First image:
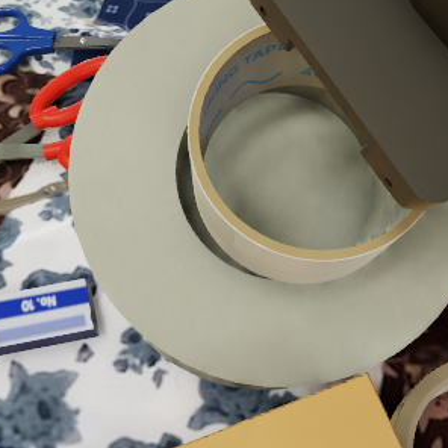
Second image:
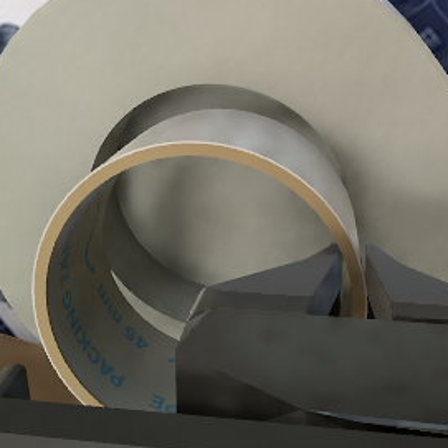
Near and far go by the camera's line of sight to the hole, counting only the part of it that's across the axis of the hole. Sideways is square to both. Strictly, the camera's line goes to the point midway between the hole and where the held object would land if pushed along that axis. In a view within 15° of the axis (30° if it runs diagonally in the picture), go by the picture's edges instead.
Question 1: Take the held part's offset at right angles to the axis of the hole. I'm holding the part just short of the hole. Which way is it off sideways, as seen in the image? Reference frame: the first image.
Right.
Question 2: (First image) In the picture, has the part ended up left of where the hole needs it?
No
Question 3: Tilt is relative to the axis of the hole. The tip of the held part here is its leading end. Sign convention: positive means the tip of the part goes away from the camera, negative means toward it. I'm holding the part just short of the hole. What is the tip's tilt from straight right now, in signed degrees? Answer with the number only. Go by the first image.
-3.7
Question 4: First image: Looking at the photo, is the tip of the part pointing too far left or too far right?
It's pointing too far right.
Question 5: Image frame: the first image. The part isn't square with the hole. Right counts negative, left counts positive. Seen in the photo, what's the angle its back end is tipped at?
3.9°
